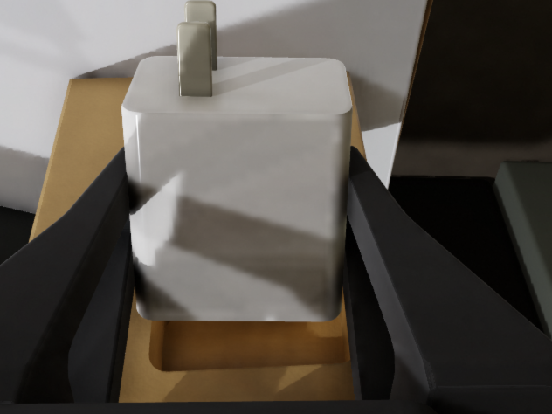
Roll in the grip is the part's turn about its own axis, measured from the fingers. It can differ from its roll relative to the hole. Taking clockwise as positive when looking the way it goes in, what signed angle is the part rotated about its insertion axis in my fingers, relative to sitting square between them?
2°
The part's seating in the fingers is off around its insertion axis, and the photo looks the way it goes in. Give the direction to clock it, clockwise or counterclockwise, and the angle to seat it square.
counterclockwise, 2°
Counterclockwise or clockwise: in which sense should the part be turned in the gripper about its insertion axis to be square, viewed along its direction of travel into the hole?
Counterclockwise
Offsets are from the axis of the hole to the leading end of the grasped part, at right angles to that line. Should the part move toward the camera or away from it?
away
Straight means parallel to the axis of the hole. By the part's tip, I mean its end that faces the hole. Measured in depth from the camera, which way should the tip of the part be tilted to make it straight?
Away from the camera
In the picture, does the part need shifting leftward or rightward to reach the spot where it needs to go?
It needs shifting rightward.
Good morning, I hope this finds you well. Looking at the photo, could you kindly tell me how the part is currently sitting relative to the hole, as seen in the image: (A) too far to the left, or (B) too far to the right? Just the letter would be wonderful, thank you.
A
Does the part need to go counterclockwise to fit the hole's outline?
Yes
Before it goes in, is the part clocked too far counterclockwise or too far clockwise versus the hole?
clockwise
